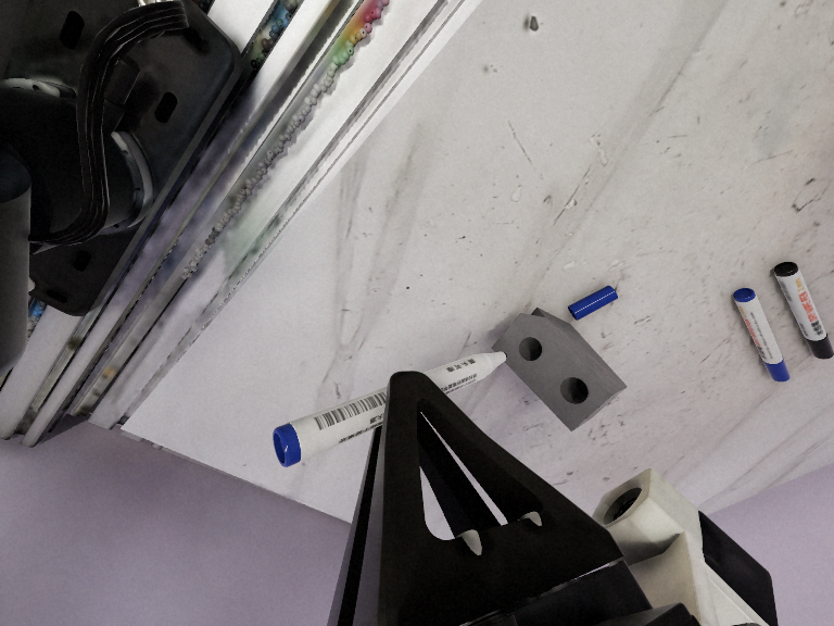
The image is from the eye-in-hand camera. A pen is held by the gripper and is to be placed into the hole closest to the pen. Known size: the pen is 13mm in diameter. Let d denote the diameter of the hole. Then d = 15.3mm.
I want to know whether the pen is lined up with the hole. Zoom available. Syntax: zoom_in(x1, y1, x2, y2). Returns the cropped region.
zoom_in(440, 280, 570, 410)
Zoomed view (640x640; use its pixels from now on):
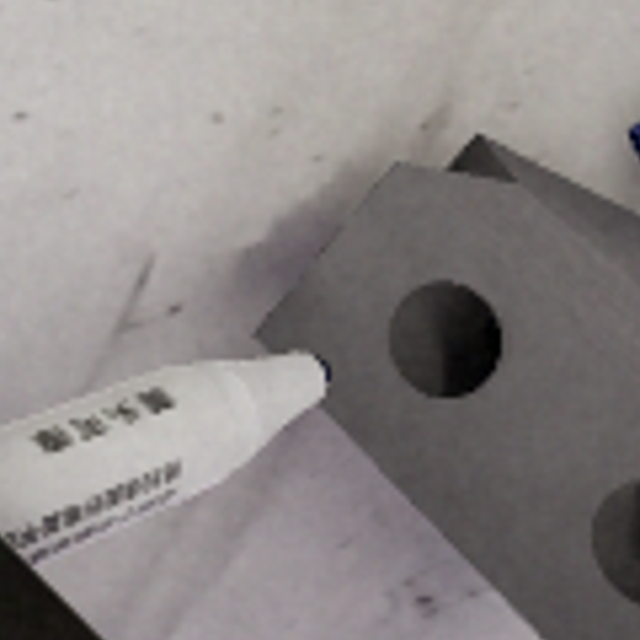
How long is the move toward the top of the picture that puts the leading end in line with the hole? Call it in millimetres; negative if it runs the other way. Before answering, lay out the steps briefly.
Leading end at (328, 368), hole at (443, 339)
Gap along the axis ≈ 31.3 mm
Pushed straight in, it lands at (435, 363)
Its miss has a component of 23.3 px toward the bottom of the picture
Scale that way ≈ 7.67 px/mm
Offset = 23.3 / 7.67 = 3.0 mm
Answer: +3.0
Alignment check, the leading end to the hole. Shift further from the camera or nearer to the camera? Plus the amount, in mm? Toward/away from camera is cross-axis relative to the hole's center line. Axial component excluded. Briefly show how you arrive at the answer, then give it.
Leading end at (328, 368), hole at (443, 339)
Gap along the axis ≈ 31.3 mm
Pushed straight in, it lands at (435, 363)
Its miss has a component of 9.7 px further from the camera
Scale that way ≈ 7.38 px/mm
Offset = 9.7 / 7.38 = 1.3 mm
Answer: 1.3 mm nearer
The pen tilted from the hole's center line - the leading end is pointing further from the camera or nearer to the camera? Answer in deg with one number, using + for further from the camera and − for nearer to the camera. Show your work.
Leading end at (328, 368)
50 mm back along its center line: (44, 486)
If it were straight, that would be at (85, 379)
The difference has a component of 55.0 px further from the camera
At about 8.62 px/mm, that's 55.0 / 8.62 = 6.4 mm
Its tail end leans asin(6.4 / 50) = 7° that way, so its leading end points nearer to the camera
Answer: -7
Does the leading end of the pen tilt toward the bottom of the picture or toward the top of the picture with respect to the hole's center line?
Up
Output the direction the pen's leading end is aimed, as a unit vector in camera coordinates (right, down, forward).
[0.74, -0.14, 0.66]
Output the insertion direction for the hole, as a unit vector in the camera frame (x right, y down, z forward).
[0.67, 0.08, 0.74]
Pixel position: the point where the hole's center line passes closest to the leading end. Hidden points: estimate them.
(336, 341)
